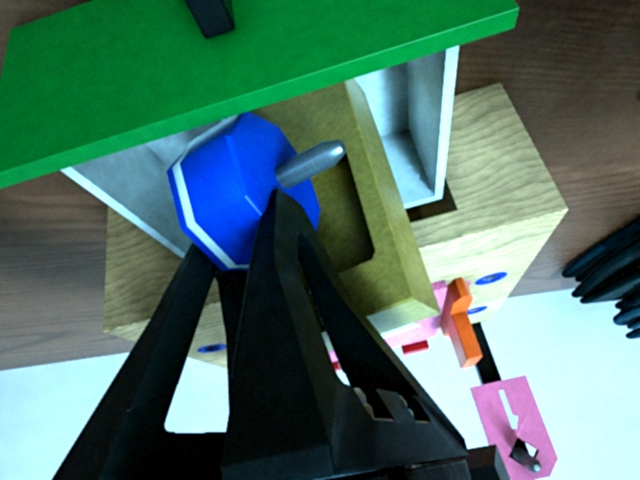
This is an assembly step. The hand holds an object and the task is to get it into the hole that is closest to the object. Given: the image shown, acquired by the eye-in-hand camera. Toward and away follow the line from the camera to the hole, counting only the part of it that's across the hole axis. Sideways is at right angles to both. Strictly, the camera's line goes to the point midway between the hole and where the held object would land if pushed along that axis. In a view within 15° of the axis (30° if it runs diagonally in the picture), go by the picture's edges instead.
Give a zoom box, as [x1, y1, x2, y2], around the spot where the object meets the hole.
[170, 50, 470, 350]
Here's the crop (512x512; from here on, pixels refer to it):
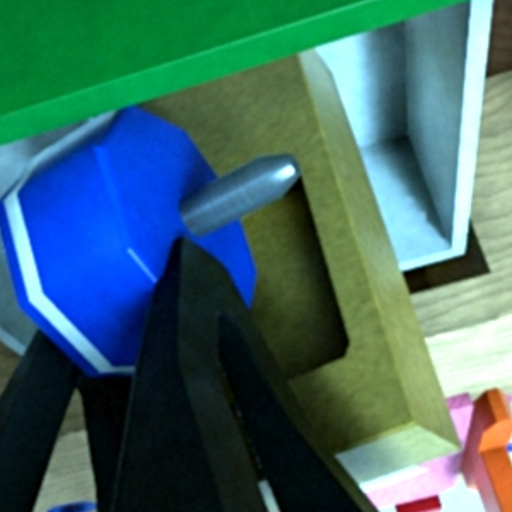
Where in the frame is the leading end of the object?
(198, 259)
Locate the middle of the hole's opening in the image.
(256, 276)
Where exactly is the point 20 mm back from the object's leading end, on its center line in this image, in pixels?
(143, 247)
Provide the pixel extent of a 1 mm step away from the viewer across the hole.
3.8
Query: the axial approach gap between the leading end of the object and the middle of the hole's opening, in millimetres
3.2 mm
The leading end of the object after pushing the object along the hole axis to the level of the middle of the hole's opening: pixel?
(206, 265)
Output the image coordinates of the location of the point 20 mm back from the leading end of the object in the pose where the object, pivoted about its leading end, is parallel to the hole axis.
(138, 222)
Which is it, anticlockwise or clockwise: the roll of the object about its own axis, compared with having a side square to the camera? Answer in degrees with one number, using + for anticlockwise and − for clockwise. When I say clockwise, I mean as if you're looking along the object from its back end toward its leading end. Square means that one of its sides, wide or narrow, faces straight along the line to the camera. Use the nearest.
+34
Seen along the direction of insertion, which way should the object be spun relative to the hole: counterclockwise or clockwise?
It should be spun counterclockwise.
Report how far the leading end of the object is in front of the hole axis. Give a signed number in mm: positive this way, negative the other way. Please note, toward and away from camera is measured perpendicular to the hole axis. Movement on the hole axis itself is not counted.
-13.4
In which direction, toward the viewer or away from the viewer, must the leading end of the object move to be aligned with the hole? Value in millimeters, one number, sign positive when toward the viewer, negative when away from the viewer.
+13.4
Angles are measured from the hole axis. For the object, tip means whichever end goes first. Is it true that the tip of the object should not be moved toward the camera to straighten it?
No
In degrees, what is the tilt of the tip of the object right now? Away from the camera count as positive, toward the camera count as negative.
+12°
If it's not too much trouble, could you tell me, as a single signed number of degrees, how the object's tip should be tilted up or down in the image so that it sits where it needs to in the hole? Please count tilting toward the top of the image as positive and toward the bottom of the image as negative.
-10°
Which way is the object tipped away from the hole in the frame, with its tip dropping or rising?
rising
